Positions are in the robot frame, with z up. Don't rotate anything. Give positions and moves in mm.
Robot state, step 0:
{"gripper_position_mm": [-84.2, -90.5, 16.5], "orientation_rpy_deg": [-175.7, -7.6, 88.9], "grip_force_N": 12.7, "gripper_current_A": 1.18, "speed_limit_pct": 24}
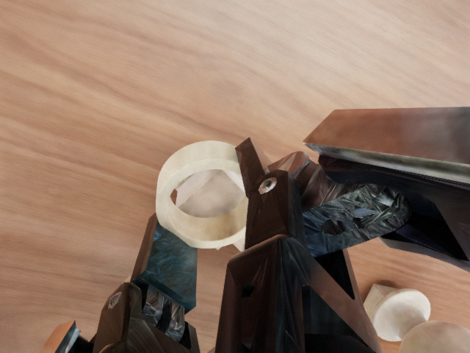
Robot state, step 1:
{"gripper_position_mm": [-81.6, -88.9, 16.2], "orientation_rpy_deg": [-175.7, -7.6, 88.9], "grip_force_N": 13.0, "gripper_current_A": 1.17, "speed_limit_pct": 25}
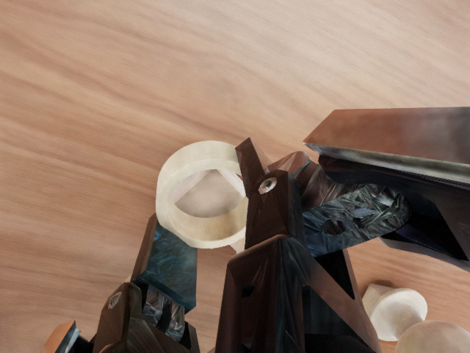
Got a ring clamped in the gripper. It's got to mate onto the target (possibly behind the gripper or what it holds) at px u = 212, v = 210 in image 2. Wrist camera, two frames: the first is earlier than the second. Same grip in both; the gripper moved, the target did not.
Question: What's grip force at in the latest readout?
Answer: 13.0 N
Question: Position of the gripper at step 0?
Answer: [-84.2, -90.5, 16.5]
